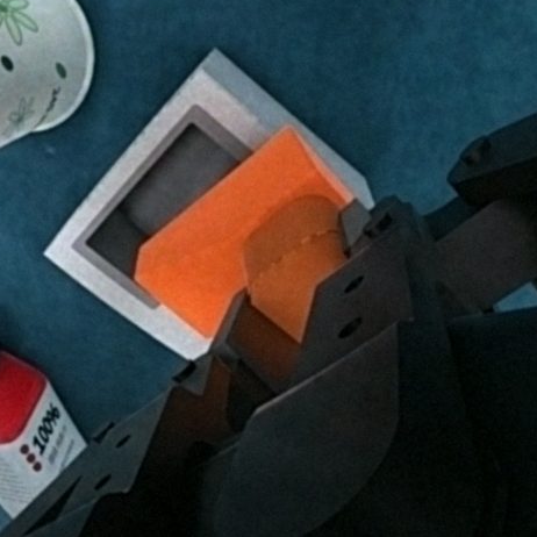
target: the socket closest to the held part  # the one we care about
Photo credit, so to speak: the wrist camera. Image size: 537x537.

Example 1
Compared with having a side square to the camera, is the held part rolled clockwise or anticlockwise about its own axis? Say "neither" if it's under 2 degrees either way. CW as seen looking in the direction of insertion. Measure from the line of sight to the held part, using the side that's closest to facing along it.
anticlockwise
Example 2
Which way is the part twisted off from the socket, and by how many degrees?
Clockwise, 8.4°
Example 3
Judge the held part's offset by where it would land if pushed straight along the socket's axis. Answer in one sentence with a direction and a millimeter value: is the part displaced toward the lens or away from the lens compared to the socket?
It is displaced 14.4 mm toward the lens.
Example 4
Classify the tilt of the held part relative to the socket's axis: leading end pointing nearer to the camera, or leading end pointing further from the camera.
further
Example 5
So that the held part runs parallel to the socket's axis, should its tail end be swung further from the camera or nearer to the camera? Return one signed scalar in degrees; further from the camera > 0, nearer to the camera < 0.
+4.2
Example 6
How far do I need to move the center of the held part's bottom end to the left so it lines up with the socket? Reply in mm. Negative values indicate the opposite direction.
+24.2
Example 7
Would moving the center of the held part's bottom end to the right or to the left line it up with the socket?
left
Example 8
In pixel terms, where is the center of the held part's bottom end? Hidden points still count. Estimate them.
(244, 223)
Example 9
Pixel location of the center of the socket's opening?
(171, 218)
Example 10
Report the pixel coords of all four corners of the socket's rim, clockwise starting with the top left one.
(191, 120), (270, 187), (156, 298), (83, 243)
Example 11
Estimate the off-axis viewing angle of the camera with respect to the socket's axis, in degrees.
30.7 degrees
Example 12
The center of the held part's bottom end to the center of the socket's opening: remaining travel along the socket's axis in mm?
14.8 mm
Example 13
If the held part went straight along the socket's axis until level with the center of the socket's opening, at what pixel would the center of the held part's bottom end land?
(247, 203)
